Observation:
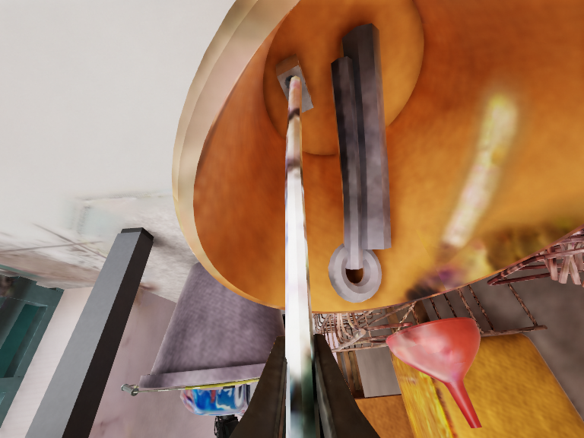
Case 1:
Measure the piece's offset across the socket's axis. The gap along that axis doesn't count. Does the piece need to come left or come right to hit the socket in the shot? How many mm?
Left, 4 mm

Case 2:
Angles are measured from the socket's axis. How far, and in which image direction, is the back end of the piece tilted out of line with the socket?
4.9° to the left

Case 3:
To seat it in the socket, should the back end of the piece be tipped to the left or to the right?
right
